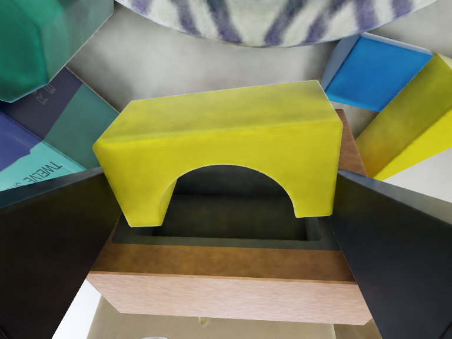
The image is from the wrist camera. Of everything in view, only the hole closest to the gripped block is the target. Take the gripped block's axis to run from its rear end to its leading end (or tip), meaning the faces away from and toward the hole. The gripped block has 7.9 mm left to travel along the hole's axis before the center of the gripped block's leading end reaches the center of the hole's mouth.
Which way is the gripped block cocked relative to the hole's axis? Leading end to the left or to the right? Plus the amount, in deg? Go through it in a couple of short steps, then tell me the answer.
Leading end at [229, 191]
30 mm back along its center line: [215, 108]
If it were straight, that would be at [226, 119]
The difference has a component of 10.5 px to the left
At about 3.76 px/mm, that's 10.5 / 3.76 = 2.8 mm
Its rear end leans asin(2.8 / 30) = 5° that way, so its leading end points to the right
=> right, 5°
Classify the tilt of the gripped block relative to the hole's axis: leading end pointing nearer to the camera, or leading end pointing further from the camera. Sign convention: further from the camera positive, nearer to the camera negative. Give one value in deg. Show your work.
If it were straight, the gripped block would be seen about 38° from end-on
It's seen about 50° from end-on
Its rear end leans 50 - 38 = 12° further from the camera, so its leading end points nearer to the camera
=> -12
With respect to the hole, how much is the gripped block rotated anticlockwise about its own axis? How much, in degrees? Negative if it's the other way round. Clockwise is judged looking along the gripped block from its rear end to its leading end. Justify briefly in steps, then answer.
Across its leading end, its midline runs from [143, 197] to [322, 185]
Matched to the hole, that would run from [143, 196] to [322, 186]
So it's rolled about 1° anticlockwise
=> 1
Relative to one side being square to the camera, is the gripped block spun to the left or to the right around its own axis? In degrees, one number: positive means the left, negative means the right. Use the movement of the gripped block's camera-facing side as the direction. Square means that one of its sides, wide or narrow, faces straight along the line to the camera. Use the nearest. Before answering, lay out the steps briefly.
Across its leading end, its midline runs from [143, 197] to [322, 185]
Square to the camera, that would run from [140, 206] to [318, 177]
So it's rolled about 9° to the left
=> 9
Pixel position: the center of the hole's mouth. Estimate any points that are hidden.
[227, 199]
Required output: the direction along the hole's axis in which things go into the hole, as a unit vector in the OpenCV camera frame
[0.03, 0.67, 0.74]
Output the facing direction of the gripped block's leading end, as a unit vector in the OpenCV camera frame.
[0.13, 0.80, 0.58]
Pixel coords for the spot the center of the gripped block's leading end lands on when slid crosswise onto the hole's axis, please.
[227, 185]
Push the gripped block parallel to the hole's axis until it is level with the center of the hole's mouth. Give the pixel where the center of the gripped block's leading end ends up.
[230, 205]
